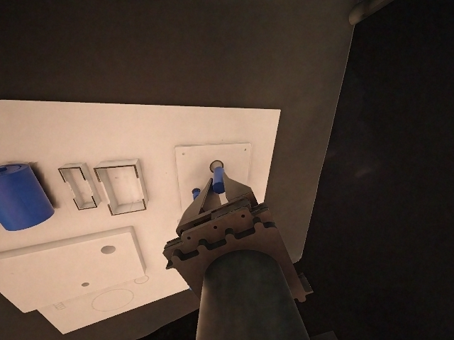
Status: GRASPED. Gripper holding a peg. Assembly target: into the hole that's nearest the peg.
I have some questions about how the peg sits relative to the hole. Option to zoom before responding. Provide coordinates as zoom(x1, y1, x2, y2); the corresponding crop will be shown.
zoom(180, 130, 280, 230)
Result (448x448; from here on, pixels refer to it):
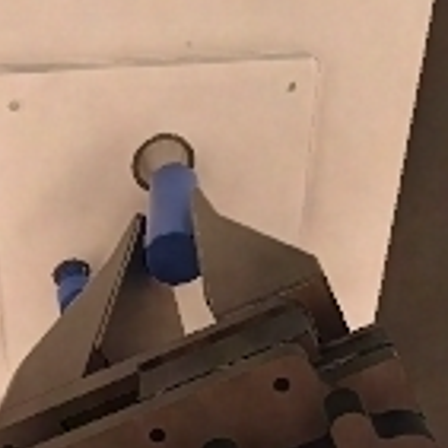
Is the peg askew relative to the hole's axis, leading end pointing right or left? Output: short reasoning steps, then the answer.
Leading end at (174, 185)
50 mm back along its center line: (176, 259)
If it were straight, that would be at (230, 265)
The difference has a component of 51.8 px left
At about 3.71 px/mm, that's 51.8 / 3.71 = 14.0 mm
Its back end leans asin(14.0 / 50) = 16° that way, so its leading end points right
=> Right
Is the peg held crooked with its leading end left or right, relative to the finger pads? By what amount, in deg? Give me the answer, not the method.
0°
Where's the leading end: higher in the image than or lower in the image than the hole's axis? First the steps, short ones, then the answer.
Leading end at (174, 185), hole at (163, 164)
Gap along the axis ≈ 5.9 mm
Pushed straight in, it lands at (169, 177)
Its miss has a component of 14.6 px toward the bottom of the picture
Scale that way ≈ 2.71 px/mm
Offset = 14.6 / 2.71 = 5.4 mm
=> Lower
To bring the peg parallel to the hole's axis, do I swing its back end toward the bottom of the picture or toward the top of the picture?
Down
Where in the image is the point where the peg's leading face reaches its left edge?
(149, 186)
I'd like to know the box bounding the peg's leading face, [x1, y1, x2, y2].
[150, 162, 199, 207]
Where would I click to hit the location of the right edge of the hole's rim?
(188, 160)
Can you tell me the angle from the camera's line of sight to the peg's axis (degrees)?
22°
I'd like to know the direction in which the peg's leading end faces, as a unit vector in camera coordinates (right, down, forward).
[-0.06, -0.37, 0.93]
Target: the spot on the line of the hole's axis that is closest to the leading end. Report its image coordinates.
(168, 171)
